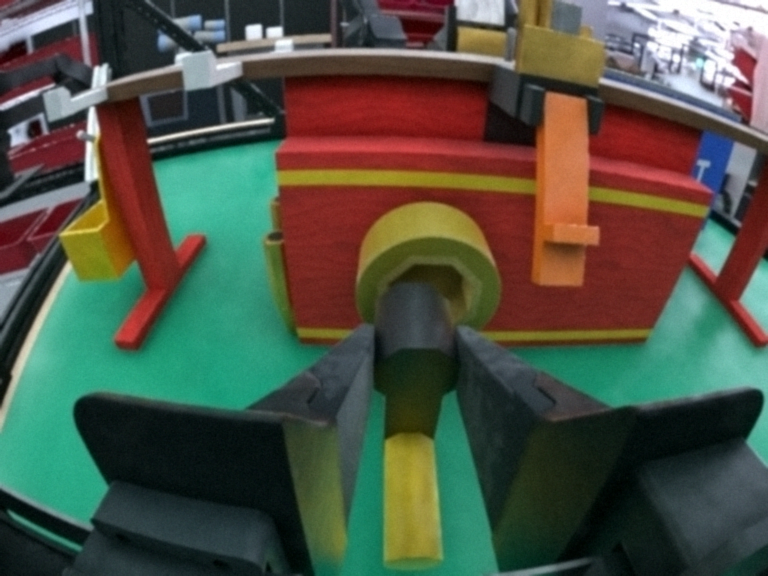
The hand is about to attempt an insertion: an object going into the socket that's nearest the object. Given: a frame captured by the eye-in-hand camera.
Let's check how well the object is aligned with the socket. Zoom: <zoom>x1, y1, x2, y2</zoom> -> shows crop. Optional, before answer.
<zoom>240, 126, 690, 576</zoom>
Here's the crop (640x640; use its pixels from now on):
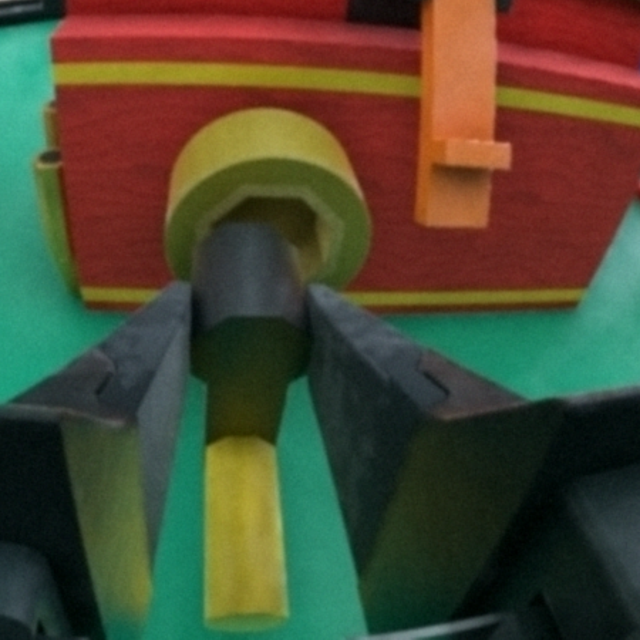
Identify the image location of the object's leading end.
(243, 264)
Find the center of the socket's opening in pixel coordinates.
(269, 247)
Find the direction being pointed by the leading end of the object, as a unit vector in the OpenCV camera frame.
[0.00, -0.58, 0.81]
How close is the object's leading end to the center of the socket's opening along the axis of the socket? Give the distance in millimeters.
7.0 mm
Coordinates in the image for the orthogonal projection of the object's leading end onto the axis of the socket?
(271, 267)
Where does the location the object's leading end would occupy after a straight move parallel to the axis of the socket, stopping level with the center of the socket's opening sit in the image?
(242, 243)
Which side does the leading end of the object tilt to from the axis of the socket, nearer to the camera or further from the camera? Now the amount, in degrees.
Further, 1°
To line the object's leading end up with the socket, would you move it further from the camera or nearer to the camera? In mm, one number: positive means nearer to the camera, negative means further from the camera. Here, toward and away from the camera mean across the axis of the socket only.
-1.8
